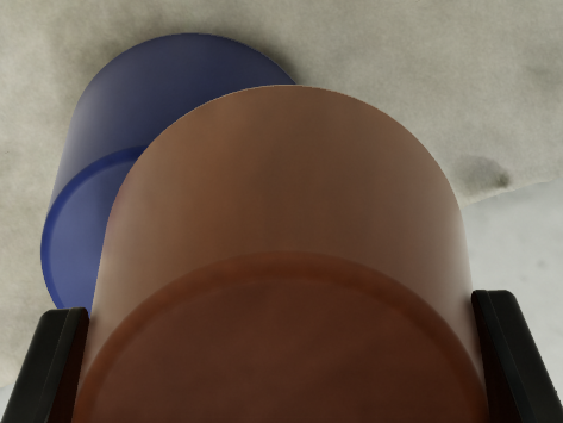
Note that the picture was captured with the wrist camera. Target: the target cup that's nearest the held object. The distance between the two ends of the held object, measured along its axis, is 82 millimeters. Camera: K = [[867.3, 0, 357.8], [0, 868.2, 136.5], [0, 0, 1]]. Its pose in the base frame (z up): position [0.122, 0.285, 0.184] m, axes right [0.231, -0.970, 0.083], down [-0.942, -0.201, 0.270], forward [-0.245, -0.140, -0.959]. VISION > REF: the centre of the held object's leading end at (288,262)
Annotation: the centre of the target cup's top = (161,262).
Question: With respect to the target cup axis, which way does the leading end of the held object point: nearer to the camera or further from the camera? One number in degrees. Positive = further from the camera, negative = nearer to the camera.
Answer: +6.0
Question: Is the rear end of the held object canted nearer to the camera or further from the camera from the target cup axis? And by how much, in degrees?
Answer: Nearer, 6.0 degrees
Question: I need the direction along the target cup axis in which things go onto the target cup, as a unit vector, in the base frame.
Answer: [0.00, 0.00, -1.00]
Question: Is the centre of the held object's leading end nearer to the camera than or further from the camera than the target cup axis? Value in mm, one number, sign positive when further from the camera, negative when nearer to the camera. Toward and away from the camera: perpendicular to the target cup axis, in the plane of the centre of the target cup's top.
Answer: -7.1
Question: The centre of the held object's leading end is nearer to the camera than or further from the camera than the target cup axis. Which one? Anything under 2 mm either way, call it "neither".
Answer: Nearer
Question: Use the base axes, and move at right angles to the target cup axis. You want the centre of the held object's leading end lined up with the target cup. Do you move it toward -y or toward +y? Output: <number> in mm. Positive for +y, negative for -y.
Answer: +27.0
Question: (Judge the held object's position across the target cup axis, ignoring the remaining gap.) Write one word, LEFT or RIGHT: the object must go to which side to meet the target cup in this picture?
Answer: LEFT
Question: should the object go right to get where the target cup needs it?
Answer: no
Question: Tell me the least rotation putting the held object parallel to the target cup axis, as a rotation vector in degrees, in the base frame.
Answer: [2, -6, 0]
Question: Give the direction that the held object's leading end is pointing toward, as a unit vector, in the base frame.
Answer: [-0.10, -0.03, -0.99]
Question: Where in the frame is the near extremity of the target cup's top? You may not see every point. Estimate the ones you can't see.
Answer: (177,150)
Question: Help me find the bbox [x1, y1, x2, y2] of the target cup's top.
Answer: [40, 152, 279, 366]
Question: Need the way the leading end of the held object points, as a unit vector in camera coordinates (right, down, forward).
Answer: [-0.07, -0.17, 0.98]
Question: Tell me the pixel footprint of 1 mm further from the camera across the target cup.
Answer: 4.1
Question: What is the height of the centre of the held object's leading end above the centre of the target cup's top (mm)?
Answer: 6.2 mm
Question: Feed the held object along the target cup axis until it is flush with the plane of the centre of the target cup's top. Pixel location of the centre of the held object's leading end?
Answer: (287,250)
